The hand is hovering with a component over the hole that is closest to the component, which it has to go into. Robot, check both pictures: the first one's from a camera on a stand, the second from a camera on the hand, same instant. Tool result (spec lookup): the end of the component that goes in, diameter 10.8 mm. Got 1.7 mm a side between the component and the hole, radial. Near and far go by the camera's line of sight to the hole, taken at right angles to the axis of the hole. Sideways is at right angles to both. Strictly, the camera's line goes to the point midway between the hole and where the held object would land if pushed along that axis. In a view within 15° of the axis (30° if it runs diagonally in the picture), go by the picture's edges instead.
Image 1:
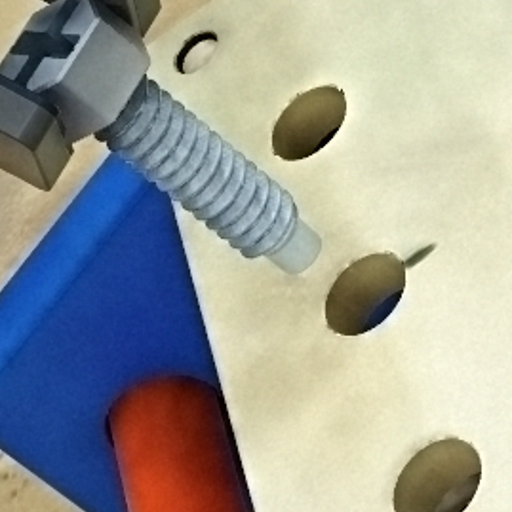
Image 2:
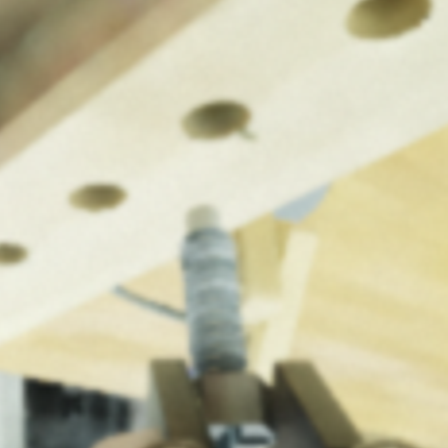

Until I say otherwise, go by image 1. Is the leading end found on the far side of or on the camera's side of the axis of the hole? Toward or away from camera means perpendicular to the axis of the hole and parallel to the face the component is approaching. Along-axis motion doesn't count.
Camera's side

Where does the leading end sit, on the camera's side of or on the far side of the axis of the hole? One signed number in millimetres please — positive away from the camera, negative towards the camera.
-6.2

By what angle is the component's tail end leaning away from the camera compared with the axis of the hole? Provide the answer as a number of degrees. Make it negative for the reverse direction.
8.0

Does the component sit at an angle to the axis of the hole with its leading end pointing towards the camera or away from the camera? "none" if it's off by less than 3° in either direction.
Towards
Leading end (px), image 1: (304, 255)
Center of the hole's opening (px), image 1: (363, 293)
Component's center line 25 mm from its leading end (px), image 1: (183, 156)
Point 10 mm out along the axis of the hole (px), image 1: (326, 257)
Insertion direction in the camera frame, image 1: [0.50, 0.53, 0.68]
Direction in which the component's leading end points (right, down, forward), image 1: [0.61, 0.54, 0.58]
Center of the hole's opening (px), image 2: (216, 121)
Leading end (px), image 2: (202, 213)
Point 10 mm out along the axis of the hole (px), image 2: (220, 164)
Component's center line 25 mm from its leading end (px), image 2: (214, 318)
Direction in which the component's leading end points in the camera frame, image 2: [-0.02, -0.91, 0.42]
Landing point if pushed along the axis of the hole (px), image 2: (195, 136)
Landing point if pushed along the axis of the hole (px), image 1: (375, 321)

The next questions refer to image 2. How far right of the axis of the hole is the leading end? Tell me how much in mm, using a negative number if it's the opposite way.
-4.7

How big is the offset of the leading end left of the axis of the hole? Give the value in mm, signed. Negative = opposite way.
4.7

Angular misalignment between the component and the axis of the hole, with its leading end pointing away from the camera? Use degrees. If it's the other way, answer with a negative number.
8.5

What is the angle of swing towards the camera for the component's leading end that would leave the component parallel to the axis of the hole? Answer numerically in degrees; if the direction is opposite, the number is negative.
8.5

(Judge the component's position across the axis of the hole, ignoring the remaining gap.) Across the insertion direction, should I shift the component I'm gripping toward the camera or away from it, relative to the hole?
I should shift it toward the camera.

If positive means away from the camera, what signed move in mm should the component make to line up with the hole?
-4.5 mm
